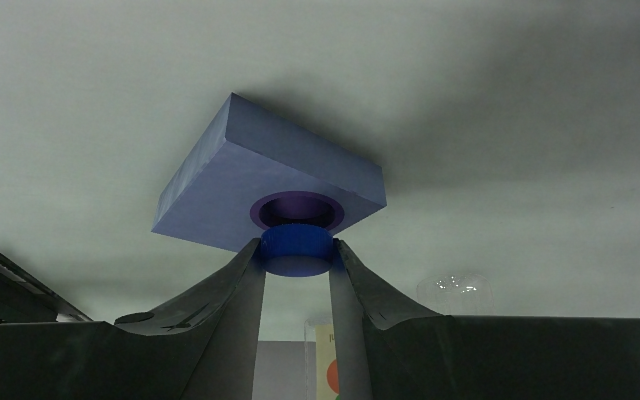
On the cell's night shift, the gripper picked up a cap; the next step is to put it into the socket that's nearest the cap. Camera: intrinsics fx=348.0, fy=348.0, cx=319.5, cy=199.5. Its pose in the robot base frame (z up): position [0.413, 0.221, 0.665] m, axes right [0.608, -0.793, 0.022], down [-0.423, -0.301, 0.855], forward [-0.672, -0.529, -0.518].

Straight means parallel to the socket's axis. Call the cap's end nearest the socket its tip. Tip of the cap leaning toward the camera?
Yes
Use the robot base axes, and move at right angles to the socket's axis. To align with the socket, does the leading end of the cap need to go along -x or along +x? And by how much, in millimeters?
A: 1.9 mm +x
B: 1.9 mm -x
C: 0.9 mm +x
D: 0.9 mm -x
A
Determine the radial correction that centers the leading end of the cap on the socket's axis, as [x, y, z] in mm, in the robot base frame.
[1.9, 1.4, 0.0]
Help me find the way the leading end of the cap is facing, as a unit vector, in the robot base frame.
[0.03, 0.01, -1.00]
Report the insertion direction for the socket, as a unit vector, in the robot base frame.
[0.00, 0.00, -1.00]
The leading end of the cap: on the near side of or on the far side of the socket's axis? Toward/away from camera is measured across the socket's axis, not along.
far side
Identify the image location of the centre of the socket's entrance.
(297, 216)
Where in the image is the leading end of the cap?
(297, 239)
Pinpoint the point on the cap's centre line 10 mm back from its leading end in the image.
(296, 261)
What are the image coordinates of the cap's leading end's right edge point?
(333, 239)
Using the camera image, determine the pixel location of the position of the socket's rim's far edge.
(297, 233)
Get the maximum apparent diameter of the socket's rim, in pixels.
77
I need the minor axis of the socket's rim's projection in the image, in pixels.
37
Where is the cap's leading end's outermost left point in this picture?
(260, 238)
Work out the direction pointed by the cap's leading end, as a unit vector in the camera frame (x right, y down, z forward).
[-0.01, -0.87, 0.49]
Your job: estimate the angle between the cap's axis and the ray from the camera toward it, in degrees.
67
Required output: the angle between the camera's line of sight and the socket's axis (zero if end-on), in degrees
61
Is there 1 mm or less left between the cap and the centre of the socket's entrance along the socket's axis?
no
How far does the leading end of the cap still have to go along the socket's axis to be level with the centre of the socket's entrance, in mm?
9.6 mm
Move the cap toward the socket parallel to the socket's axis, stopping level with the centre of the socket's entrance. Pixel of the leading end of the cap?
(297, 218)
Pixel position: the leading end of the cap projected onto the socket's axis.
(297, 236)
